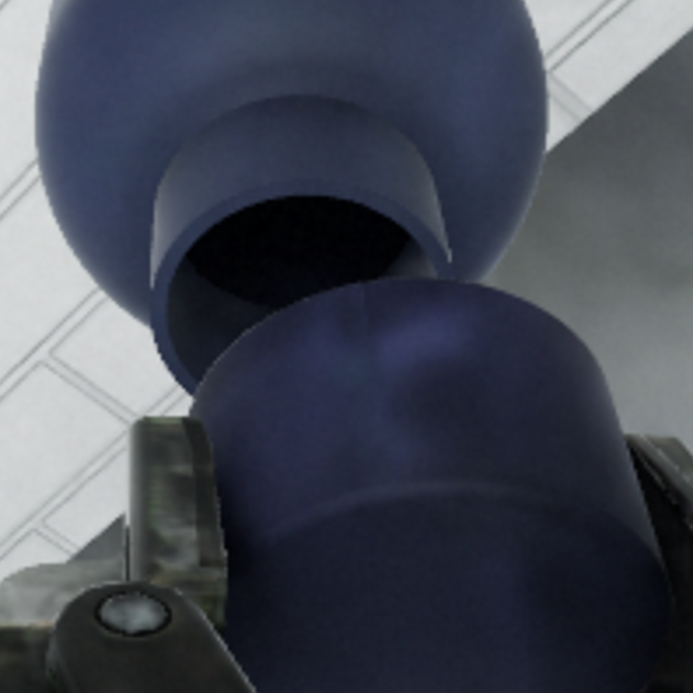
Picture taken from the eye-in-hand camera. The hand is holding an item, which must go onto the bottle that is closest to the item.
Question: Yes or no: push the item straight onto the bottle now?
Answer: No. Swing the item's back end 7 deg to the near side, pivoting on its leading end. Move the item 8.3 mm left and 5.4 mm to the far side. Then push it straight on.

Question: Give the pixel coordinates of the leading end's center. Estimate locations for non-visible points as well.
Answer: [393, 432]

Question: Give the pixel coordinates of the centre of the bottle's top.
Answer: [302, 313]

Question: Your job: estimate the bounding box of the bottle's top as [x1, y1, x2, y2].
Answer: [151, 181, 457, 432]

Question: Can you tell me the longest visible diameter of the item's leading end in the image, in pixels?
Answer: 427

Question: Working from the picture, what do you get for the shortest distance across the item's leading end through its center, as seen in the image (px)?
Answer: 296

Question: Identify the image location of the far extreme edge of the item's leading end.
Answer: [406, 569]

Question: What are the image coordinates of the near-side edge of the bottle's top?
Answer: [284, 180]

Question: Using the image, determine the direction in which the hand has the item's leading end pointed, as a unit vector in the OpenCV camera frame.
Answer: [0.04, -0.65, 0.76]

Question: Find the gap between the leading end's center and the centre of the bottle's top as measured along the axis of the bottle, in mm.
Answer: 31.2

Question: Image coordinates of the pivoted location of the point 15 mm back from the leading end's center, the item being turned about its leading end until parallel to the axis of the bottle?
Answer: [408, 531]

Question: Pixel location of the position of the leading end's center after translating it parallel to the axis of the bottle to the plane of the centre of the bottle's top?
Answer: [368, 267]
